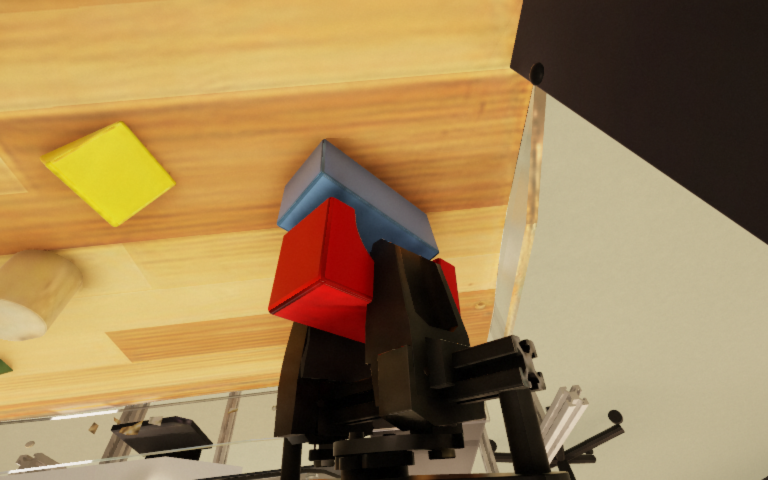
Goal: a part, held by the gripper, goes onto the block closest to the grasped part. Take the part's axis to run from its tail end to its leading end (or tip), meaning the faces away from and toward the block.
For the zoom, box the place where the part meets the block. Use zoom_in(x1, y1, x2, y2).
zoom_in(160, 10, 520, 370)
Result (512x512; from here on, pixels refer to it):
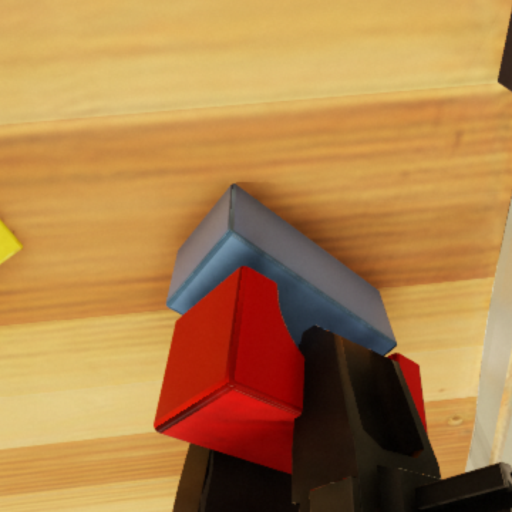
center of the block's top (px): (288, 327)
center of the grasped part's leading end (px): (304, 344)
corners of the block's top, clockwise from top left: (229, 228), (400, 345), (333, 401), (162, 307)
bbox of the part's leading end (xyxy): [173, 262, 421, 400]
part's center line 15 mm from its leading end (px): (303, 395)
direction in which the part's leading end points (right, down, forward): [0.01, -0.81, 0.58]
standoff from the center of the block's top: 8.4 mm
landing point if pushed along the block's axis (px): (302, 324)
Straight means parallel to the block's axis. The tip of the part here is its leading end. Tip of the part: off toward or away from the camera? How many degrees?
Toward, 15.0°
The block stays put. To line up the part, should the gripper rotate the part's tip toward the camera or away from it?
Rotate the tip 15.0° away from the camera.
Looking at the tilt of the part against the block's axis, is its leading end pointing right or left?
right
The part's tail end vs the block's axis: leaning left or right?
left
